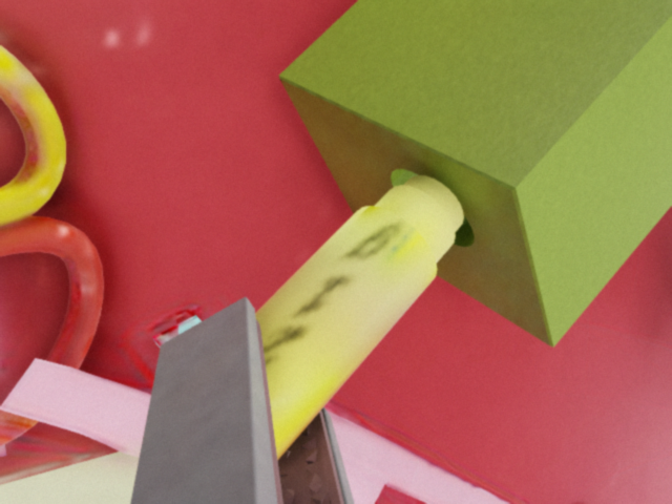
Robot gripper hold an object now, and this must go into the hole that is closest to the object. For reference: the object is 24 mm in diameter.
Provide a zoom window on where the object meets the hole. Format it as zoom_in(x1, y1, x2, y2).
zoom_in(220, 80, 560, 420)
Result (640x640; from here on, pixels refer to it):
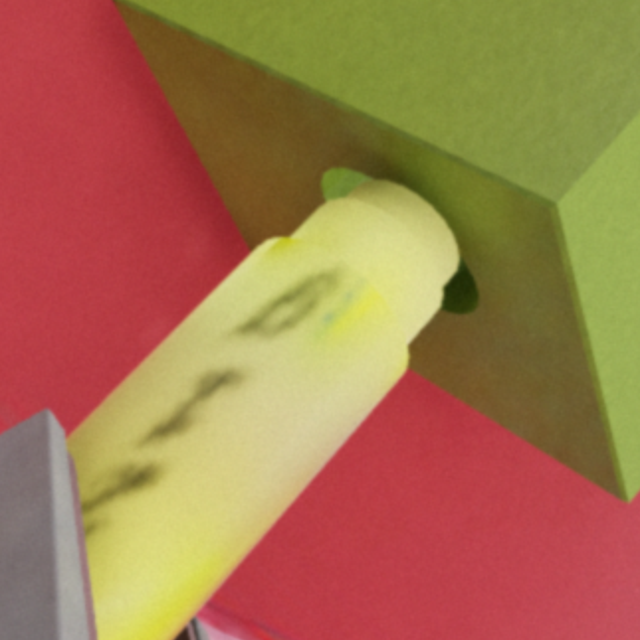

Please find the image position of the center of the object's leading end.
(402, 232)

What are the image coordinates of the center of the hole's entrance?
(398, 242)

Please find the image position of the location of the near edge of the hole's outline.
(424, 215)

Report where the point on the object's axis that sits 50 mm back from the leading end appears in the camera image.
(153, 500)

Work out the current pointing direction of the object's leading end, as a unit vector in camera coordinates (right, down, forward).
[0.63, -0.64, 0.44]

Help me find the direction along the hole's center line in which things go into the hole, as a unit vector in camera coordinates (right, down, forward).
[0.68, -0.71, 0.21]

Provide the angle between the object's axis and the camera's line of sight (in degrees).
56°

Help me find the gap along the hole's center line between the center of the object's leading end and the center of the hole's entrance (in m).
0.002 m

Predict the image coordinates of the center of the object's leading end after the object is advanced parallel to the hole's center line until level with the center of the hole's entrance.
(414, 220)

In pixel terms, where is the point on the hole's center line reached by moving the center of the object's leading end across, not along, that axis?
(387, 254)

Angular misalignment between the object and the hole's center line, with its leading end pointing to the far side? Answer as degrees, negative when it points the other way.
+14

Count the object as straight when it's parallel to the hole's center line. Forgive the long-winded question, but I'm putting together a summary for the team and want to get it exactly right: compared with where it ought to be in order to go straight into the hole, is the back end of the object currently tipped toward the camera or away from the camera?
Toward

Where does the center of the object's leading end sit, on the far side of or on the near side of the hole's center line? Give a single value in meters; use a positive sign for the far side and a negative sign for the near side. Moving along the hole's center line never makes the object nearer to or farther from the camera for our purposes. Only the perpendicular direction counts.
-0.010

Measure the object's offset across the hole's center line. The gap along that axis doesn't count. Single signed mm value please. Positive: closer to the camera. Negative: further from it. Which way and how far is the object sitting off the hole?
10

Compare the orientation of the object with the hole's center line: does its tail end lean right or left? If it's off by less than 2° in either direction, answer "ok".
ok

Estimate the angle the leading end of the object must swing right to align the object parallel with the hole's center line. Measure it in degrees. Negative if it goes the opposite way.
0
